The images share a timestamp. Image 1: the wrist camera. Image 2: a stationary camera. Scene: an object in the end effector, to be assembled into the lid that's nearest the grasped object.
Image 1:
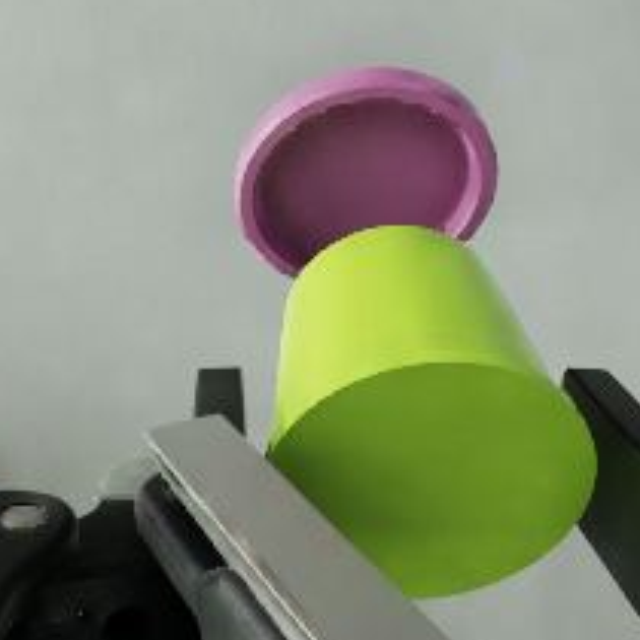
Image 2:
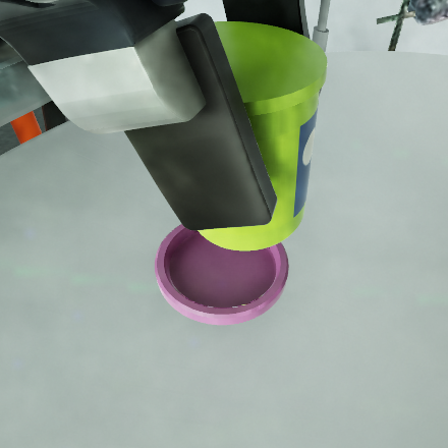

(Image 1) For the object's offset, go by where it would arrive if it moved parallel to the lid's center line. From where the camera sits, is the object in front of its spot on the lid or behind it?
behind

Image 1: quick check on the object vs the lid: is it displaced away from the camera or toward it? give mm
away from the camera, 9 mm

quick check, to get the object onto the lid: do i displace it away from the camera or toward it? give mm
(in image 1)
toward the camera, 9 mm

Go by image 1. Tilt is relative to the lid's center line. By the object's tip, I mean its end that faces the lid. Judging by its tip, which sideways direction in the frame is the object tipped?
Left

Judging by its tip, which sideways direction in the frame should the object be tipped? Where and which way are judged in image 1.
Right

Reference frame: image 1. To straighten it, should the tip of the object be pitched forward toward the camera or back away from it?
The tip should be pitched forward toward the camera.
